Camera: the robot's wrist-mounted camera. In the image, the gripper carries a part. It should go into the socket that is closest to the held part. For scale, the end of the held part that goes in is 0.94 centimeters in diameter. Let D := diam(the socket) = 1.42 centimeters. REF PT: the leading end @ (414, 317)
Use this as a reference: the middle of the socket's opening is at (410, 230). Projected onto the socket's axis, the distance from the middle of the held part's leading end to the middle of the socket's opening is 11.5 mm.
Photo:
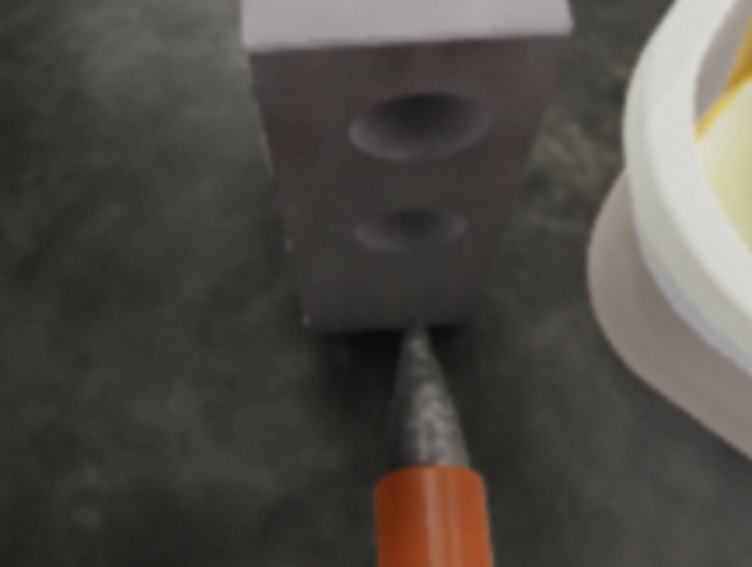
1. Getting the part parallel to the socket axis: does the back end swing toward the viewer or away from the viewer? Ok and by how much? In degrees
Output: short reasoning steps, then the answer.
If it were straight, the part would be seen about 74° from end-on
It's seen about 58° from end-on
Its back end leans 74 - 58 = 16° toward the viewer, so its leading end points away from the viewer
=> 16 deg away

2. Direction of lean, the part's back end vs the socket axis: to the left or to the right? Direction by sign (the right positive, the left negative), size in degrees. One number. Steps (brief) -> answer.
Leading end at (414, 317)
30 mm back along its center line: (434, 549)
If it were straight, that would be at (438, 560)
The difference has a component of 2.8 px to the left
At about 9.07 px/mm, that's 2.8 / 9.07 = 0.3 mm
Its back end leans asin(0.3 / 30) = 1° that way, so its leading end points to the right
=> -1

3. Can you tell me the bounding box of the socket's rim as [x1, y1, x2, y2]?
[354, 208, 465, 250]

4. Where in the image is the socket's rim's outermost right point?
(465, 225)

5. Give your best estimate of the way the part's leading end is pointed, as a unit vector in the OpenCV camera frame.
[-0.07, -0.70, 0.71]

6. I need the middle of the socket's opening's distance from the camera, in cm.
11.9 cm

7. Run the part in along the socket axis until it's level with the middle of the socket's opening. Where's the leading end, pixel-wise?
(405, 231)
